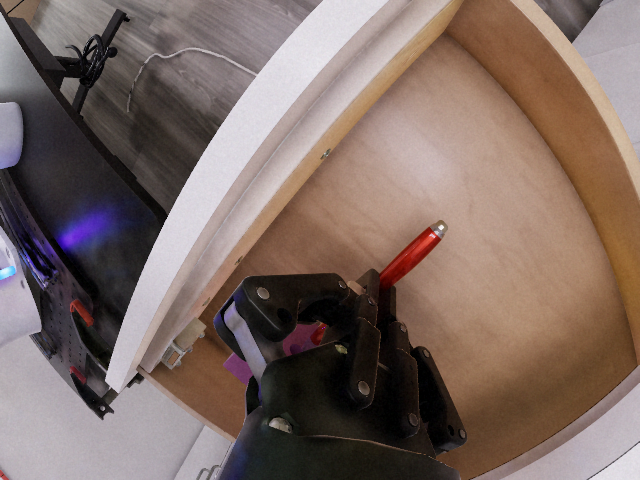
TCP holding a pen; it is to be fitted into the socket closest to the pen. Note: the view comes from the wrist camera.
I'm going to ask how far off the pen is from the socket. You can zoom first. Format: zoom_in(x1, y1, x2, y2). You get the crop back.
zoom_in(260, 290, 360, 390)
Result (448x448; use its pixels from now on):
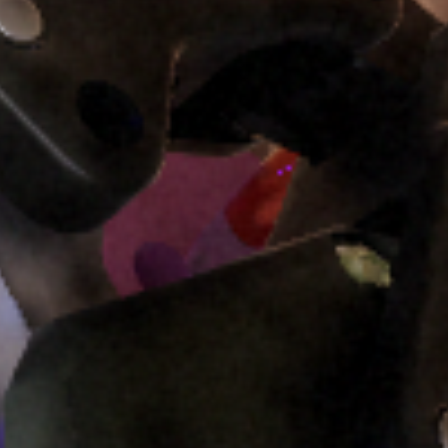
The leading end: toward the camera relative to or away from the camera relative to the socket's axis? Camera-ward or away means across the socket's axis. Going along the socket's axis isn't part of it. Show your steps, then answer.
Leading end at [192, 268], socket at [166, 275]
Gap along the axis ≈ 2.6 mm
Pushed straight in, it lands at [182, 276]
Its miss has a component of 12.2 px away from the camera
Scale that way ≈ 3.74 px/mm
Offset = 12.2 / 3.74 = 3.3 mm
Final answer: away
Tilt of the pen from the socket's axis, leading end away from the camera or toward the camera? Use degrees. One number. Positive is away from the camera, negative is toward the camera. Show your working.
Leading end at [192, 268]
20 mm back along its center line: [267, 208]
If it were straight, that would be at [267, 209]
The difference has a component of 0.4 px away from the camera
At about 3.53 px/mm, that's 0.4 / 3.53 = 0.1 mm
Its back end leans asin(0.1 / 20) = 0° that way
Final answer: 0
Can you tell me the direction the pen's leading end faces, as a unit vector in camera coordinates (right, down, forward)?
[-0.64, 0.68, 0.36]
